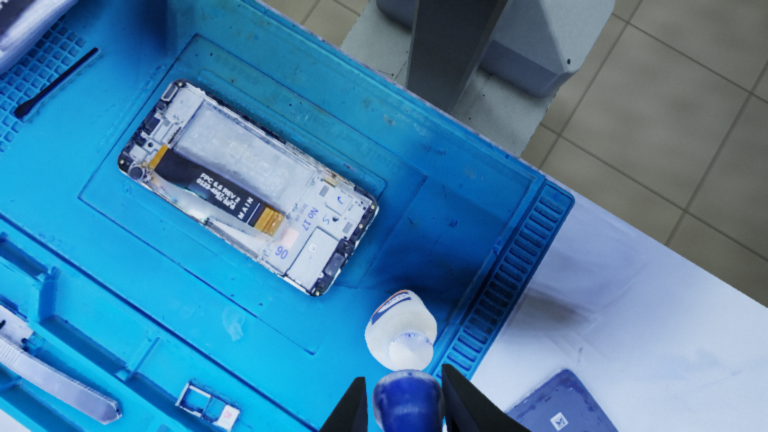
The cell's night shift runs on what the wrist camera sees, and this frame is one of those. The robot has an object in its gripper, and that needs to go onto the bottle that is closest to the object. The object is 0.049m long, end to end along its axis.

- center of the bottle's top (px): x=410, y=351
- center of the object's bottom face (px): x=407, y=395
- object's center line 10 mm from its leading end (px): x=411, y=423
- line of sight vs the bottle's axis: 19°
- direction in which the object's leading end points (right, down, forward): [-0.06, -0.25, 0.97]
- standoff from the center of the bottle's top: 25.1 mm
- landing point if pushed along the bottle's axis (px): x=402, y=365
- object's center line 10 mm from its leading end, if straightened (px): x=409, y=412
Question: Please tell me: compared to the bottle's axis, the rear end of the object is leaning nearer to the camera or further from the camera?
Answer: further
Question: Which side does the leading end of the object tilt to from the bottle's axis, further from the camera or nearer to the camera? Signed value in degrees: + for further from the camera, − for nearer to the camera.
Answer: -20
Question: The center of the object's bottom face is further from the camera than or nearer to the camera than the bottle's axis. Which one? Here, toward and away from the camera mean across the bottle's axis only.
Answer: further
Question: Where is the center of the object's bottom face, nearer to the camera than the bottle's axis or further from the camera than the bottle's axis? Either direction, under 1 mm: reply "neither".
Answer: further
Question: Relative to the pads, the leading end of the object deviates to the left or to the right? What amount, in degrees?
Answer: left, 3°
